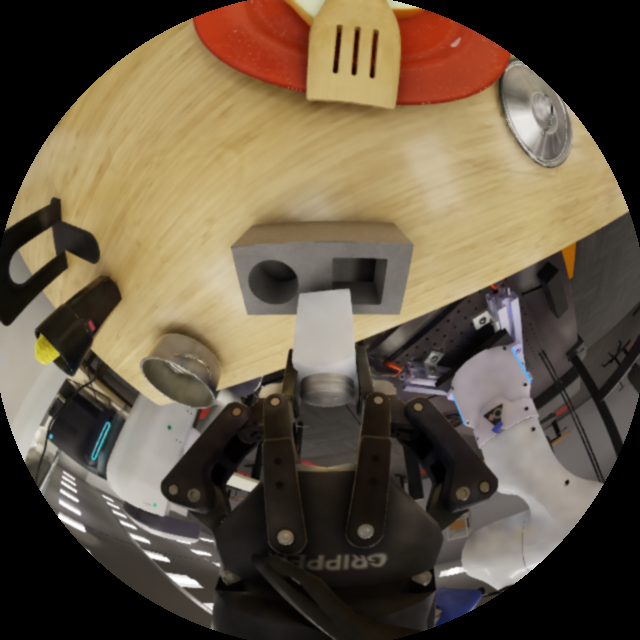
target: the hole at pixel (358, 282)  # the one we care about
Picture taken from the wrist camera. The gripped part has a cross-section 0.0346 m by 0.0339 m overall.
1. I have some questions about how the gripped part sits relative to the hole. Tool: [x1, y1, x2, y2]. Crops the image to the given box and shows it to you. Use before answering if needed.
[210, 210, 440, 440]
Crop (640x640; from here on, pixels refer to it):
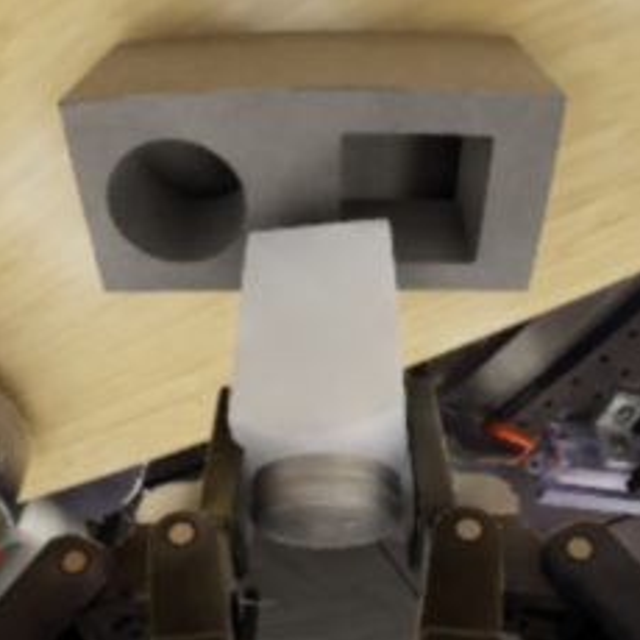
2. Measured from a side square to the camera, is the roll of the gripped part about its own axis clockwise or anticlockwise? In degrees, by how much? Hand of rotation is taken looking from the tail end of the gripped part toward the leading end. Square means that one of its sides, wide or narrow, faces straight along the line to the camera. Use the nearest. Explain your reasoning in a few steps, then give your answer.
Across its leading end, its midline runs from [262, 278] to [393, 266]
Square to the camera, that would run from [261, 272] to [393, 272]
So it's rolled about 8° anticlockwise
Final answer: anticlockwise, 8°
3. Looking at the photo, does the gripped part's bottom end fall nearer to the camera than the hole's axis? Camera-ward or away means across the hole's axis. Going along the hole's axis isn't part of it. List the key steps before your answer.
Leading end at [327, 272], hole at [413, 202]
Gap along the axis ≈ 9.4 mm
Pushed straight in, it lands at [327, 251]
Its miss has a component of 40.9 px further from the camera
Scale that way ≈ 3.23 px/mm
Offset = 40.9 / 3.23 = 12.7 mm
Final answer: no
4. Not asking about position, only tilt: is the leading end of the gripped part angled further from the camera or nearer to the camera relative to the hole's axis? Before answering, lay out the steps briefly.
If it were straight, the gripped part would be seen about 37° from end-on
It's seen about 48° from end-on
Its tail end leans 48 - 37 = 11° further from the camera, so its leading end points nearer to the camera
Final answer: nearer
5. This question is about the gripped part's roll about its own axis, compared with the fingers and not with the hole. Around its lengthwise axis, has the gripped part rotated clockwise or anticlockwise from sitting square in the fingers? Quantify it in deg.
anticlockwise, 7°
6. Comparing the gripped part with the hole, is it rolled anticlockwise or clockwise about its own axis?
anticlockwise
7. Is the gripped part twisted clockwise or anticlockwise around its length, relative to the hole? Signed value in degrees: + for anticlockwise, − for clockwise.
8
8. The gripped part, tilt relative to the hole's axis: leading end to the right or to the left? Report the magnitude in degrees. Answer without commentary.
right, 1°
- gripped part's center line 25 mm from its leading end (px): [327, 353]
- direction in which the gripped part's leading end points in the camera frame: [0.02, -0.78, 0.63]
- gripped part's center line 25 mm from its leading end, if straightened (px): [327, 339]
